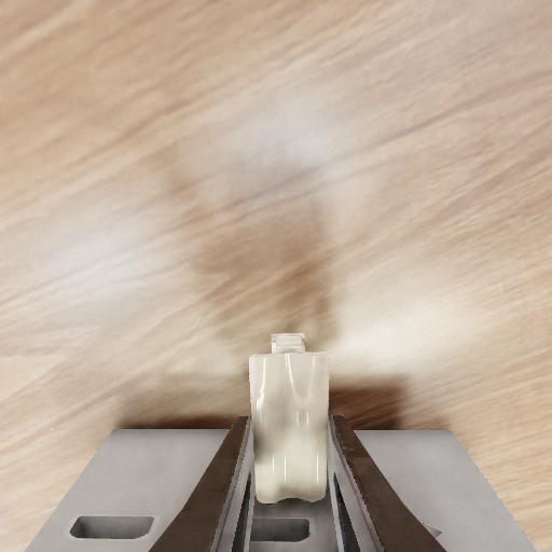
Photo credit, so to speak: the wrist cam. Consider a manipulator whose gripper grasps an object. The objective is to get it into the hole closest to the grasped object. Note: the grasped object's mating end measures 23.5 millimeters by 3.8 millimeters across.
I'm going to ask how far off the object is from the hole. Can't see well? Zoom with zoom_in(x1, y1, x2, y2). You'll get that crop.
zoom_in(160, 242, 470, 552)
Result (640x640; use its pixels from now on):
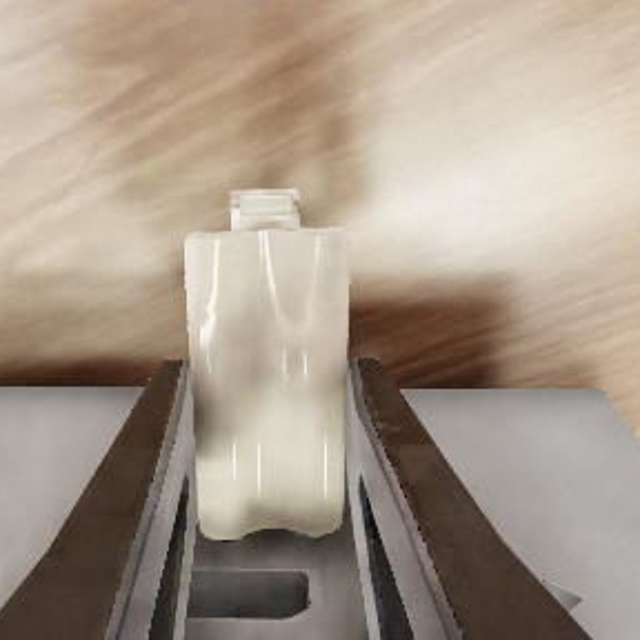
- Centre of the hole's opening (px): (225, 593)
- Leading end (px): (271, 535)
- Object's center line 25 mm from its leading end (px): (269, 412)
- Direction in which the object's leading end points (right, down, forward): [0.02, 0.97, 0.26]
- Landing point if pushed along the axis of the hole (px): (271, 550)
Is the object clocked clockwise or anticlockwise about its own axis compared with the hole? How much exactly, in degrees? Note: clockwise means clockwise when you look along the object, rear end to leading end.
Anticlockwise, 4 deg
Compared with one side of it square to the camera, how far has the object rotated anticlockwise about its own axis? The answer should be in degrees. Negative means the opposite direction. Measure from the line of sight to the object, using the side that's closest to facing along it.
4
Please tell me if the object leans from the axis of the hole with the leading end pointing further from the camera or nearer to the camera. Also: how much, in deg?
Nearer, 1 deg
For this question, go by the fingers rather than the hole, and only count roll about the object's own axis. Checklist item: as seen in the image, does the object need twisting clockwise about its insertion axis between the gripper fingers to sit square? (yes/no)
Yes
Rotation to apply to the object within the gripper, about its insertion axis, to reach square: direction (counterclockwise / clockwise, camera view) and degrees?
clockwise, 3°
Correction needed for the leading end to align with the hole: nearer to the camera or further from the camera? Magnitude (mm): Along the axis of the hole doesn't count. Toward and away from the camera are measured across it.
Nearer, 6.4 mm
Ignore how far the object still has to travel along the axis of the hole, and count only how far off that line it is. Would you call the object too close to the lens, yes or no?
No
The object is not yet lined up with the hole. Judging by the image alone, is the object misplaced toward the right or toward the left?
Toward the right
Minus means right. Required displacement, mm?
7.7 mm
